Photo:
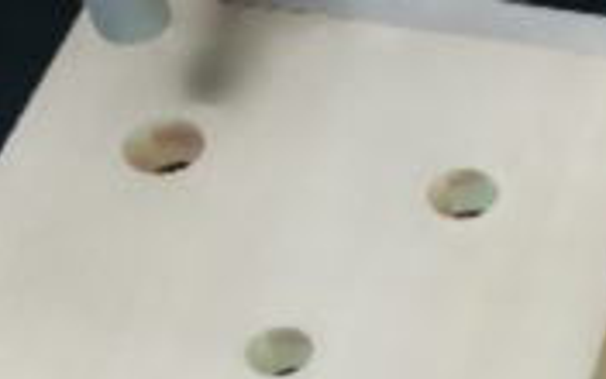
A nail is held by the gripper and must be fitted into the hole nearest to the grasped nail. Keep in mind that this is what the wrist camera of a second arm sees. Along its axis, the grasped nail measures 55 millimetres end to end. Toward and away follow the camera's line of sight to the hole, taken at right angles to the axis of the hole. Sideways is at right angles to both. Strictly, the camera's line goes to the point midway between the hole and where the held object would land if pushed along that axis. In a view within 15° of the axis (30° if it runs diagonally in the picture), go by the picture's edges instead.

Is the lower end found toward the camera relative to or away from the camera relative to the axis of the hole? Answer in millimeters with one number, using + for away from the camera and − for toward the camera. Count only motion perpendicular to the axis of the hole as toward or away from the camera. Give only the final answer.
2.3
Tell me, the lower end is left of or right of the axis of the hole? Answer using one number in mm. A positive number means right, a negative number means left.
3.1
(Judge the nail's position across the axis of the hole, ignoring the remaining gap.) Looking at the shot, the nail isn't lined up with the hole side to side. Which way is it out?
Right
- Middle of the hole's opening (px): (163, 145)
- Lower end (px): (135, 21)
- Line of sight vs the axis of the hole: 50 degrees
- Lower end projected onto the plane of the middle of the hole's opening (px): (176, 134)
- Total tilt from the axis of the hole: 4 degrees
